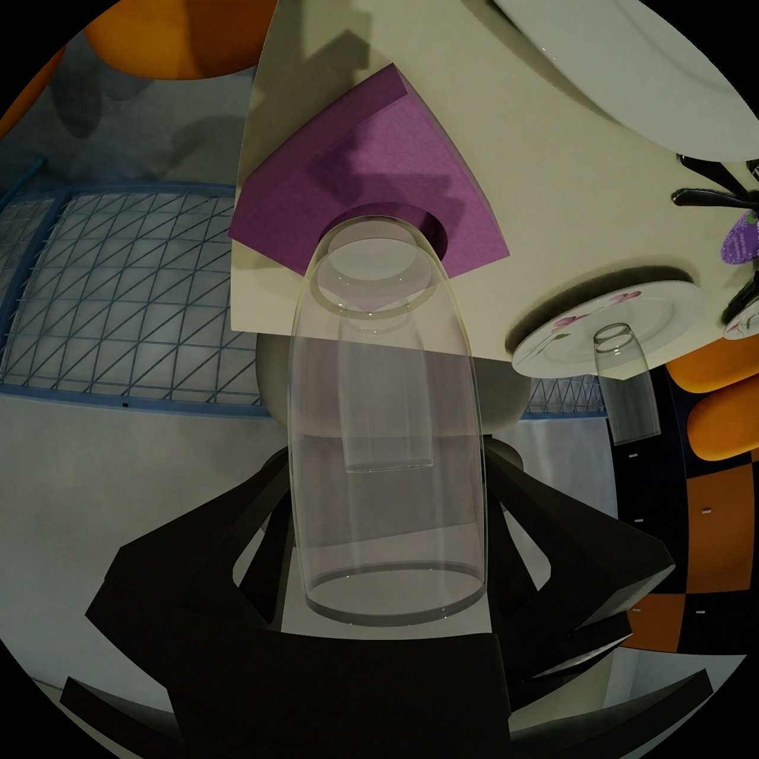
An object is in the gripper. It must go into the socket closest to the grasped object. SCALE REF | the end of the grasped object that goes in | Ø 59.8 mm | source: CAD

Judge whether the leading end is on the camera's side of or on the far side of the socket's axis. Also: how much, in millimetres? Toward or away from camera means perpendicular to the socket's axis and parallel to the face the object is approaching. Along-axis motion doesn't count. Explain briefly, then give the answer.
Leading end at (372, 253), socket at (383, 251)
Gap along the axis ≈ 3.9 mm
Pushed straight in, it lands at (372, 247)
Its miss has a component of 4.9 px towards the camera
Scale that way ≈ 1.4 px/mm
Offset = 4.9 / 1.4 = 3.5 mm
Final answer: Camera's side, 3.5 mm

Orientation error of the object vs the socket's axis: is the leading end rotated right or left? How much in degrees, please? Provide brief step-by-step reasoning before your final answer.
Leading end at (372, 253)
50 mm back along its center line: (379, 352)
If it were straight, that would be at (380, 354)
The difference has a component of 1.1 px left
At about 2.65 px/mm, that's 1.1 / 2.65 = 0.4 mm
Its rear end leans asin(0.4 / 50) = 0° that way
Final answer: 0°

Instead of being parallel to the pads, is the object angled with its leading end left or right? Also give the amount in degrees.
Left, 4°

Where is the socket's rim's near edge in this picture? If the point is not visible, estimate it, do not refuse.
(379, 202)

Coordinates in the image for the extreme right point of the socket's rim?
(447, 247)

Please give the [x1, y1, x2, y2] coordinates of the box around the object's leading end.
[318, 213, 426, 285]

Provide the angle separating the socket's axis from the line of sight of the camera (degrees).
49°

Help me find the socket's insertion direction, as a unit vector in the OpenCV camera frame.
[-0.07, -0.95, 0.31]

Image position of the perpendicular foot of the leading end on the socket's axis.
(383, 257)
